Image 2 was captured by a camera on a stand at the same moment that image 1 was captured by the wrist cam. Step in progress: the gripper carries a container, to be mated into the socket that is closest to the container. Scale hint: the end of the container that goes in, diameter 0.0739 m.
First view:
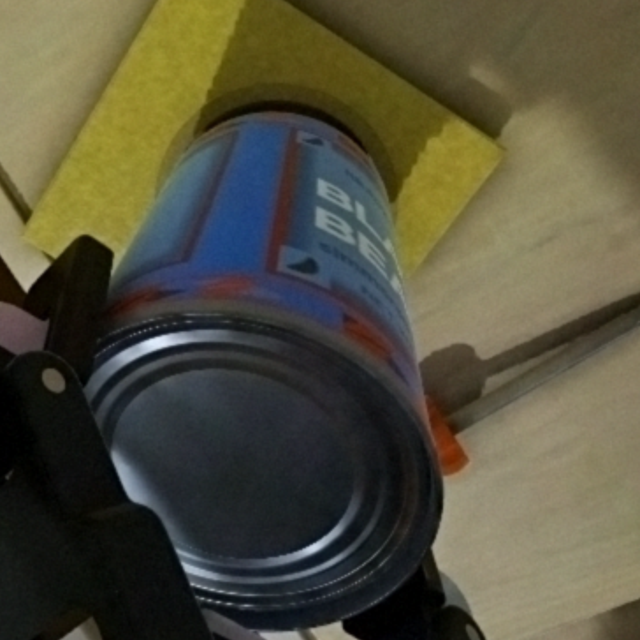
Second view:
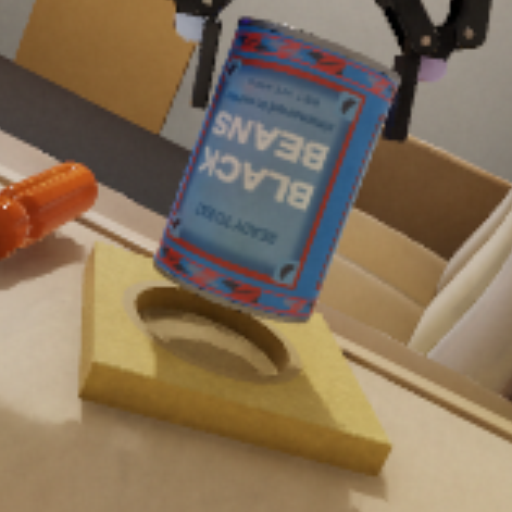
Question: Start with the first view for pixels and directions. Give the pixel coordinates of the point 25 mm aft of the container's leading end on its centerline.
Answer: [268, 255]
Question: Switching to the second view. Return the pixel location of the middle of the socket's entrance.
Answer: [213, 328]
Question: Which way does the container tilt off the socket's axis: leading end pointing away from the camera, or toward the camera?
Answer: Toward
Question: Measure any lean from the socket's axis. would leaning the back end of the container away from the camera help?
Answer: no
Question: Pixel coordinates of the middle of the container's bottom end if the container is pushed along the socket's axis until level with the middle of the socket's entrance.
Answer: [214, 329]
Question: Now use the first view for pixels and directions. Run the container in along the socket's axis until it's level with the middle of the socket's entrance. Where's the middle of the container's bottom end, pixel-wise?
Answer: [274, 204]
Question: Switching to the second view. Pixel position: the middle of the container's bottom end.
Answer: [231, 291]
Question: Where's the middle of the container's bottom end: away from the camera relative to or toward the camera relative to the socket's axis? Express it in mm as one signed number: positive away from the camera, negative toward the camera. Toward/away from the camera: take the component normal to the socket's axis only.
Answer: -0.1
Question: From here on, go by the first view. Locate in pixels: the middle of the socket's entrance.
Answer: [274, 205]
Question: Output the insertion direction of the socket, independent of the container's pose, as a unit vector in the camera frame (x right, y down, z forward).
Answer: [0.08, -0.24, 0.97]
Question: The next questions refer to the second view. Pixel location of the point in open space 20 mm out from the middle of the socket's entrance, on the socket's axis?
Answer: [230, 289]
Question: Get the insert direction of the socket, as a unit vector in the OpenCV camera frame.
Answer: [-0.40, 0.89, 0.21]
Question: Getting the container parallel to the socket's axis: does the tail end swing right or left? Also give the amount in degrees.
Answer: 3.8° right
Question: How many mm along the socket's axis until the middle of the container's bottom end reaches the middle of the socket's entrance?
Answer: 19.4 mm
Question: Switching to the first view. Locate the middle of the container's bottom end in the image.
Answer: [274, 219]
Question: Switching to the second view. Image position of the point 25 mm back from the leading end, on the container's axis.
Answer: [250, 238]
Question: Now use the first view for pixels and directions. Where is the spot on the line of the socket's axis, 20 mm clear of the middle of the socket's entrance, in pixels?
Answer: [275, 221]
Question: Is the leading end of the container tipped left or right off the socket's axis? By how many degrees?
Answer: 5.0° right
